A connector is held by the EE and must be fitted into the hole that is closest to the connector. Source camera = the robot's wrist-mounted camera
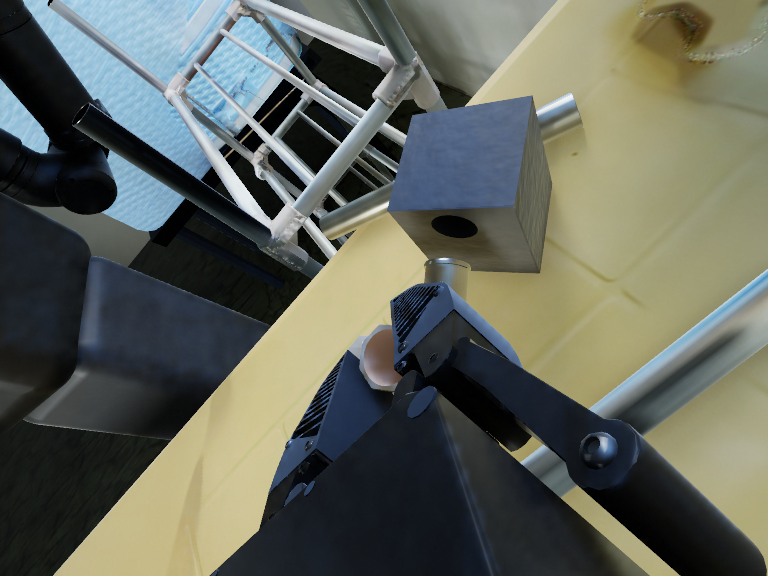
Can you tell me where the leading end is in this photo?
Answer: x=447, y=259
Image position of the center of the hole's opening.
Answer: x=454, y=227
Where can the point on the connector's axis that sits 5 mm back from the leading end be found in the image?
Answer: x=447, y=269
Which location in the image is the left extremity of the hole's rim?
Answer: x=431, y=222
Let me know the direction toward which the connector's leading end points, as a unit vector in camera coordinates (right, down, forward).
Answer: [0.11, -0.97, 0.21]
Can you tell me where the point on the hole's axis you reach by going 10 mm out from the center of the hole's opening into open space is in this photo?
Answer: x=450, y=244
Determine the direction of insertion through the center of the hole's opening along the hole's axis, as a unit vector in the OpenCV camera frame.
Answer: [0.24, -0.93, 0.30]
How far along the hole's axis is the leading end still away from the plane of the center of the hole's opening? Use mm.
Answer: 18.6 mm
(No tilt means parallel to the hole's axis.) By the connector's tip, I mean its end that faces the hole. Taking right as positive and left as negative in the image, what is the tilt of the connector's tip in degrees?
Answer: -6.7°
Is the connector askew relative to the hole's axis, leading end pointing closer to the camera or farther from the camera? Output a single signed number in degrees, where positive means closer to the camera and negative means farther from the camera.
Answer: 5.8
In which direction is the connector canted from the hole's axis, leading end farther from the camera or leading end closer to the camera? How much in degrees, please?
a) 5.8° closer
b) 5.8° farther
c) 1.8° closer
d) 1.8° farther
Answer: a
